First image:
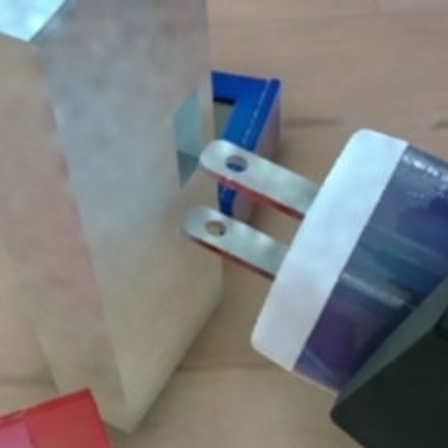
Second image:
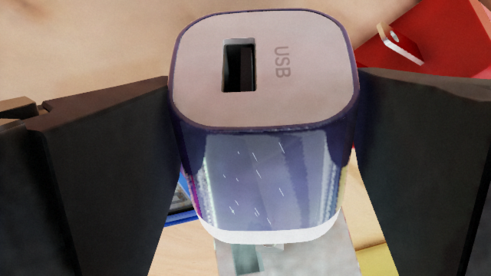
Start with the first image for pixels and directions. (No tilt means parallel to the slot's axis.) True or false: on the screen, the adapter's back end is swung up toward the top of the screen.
False
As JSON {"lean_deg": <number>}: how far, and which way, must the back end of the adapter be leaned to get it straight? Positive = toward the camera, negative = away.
{"lean_deg": 11}
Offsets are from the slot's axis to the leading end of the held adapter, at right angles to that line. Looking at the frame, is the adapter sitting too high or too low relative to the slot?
Too low
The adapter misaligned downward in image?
Yes
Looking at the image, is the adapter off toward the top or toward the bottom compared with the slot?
It's off toward the bottom of the image.
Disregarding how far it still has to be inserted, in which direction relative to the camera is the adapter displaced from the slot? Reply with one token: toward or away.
toward
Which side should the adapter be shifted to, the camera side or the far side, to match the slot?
The far side, 2 mm.
